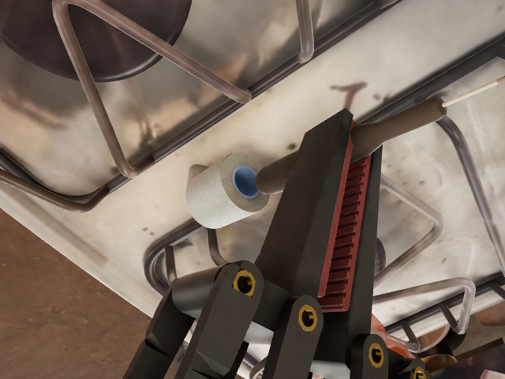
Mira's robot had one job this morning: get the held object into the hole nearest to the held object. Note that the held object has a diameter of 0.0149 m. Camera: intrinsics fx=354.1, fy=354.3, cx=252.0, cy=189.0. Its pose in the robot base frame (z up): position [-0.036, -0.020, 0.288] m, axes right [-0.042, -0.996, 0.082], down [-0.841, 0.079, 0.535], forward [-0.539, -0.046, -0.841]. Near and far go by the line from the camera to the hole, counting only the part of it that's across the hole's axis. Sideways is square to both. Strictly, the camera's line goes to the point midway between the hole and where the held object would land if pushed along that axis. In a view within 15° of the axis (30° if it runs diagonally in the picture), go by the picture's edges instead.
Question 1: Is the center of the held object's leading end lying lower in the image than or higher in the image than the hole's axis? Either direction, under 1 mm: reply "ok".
lower
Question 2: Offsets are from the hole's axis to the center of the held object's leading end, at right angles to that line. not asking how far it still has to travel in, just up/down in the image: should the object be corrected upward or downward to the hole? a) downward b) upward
b
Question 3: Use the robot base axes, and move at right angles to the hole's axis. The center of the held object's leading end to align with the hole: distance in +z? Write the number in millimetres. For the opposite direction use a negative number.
-4
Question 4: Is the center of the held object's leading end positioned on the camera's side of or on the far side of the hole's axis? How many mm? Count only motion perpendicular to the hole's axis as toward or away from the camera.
camera's side, 3 mm
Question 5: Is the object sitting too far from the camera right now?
No
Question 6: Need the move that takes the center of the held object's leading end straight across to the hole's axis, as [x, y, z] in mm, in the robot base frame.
[3.3, 0.0, -4.3]
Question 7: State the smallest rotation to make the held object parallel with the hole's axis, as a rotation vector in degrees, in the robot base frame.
[6, 4, -3]
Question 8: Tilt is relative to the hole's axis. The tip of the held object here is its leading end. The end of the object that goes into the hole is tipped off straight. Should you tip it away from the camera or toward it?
toward
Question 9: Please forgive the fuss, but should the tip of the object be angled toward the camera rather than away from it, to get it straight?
Yes
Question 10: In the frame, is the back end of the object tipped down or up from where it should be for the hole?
down
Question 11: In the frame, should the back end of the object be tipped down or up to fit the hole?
up
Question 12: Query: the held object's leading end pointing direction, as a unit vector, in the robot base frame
[-0.61, 0.54, -0.59]
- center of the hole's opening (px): (246, 181)
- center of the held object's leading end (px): (262, 183)
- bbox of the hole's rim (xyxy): [234, 167, 258, 196]
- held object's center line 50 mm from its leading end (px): (334, 152)
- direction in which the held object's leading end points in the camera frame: [-0.56, 0.24, 0.80]
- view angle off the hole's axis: 45°
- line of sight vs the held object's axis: 39°
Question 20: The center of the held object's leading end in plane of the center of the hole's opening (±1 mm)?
no
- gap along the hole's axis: 13 mm
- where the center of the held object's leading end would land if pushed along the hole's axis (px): (247, 190)
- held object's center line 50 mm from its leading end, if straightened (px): (341, 144)
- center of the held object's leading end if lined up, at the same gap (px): (261, 173)
